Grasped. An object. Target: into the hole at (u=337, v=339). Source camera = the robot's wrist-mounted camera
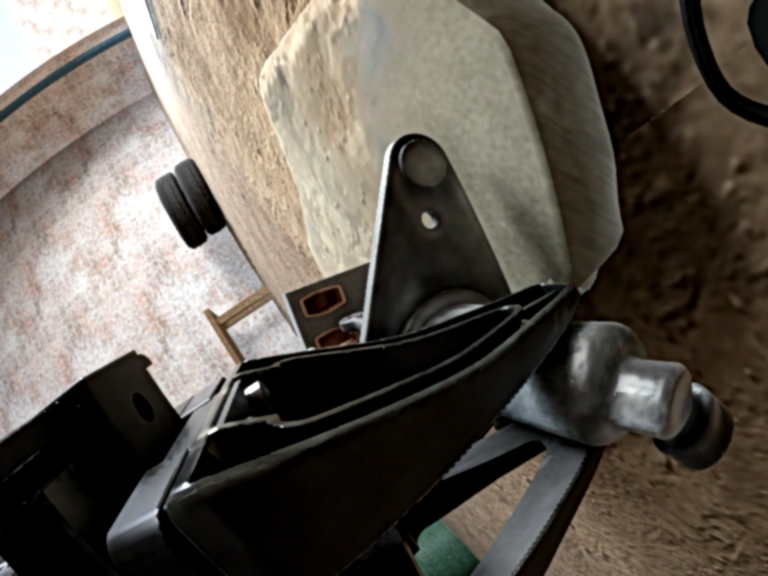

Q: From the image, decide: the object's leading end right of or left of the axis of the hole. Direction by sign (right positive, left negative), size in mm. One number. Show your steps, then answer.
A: Leading end at [350, 320], hole at [337, 339]
Gap along the axis ≈ 11.5 mm
Pushed straight in, it lands at [346, 319]
Its miss has a component of 8.5 px right
Scale that way ≈ 1.56 px/mm
Offset = 8.5 / 1.56 = 5.4 mm
Answer: 5.4
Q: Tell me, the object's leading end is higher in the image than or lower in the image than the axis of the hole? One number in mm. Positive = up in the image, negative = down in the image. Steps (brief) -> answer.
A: Leading end at [350, 320], hole at [337, 339]
Gap along the axis ≈ 11.5 mm
Pushed straight in, it lands at [346, 319]
Its miss has a component of 19.6 px up in the image
Scale that way ≈ 1.6 px/mm
Offset = 19.6 / 1.6 = 12.2 mm
Answer: 12.2
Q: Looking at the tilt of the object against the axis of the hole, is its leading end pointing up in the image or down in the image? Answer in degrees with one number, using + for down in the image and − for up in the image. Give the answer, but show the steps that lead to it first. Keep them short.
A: Leading end at [350, 320]
50 mm back along its center line: [382, 325]
If it were straight, that would be at [376, 323]
The difference has a component of 2.4 px down in the image
At about 2.11 px/mm, that's 2.4 / 2.11 = 1.1 mm
Its rear end leans asin(1.1 / 50) = 1° that way, so its leading end points up in the image
Answer: -1
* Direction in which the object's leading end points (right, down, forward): [-0.38, 0.03, 0.92]
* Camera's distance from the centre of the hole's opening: 23.8 cm
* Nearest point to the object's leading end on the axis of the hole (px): [341, 341]
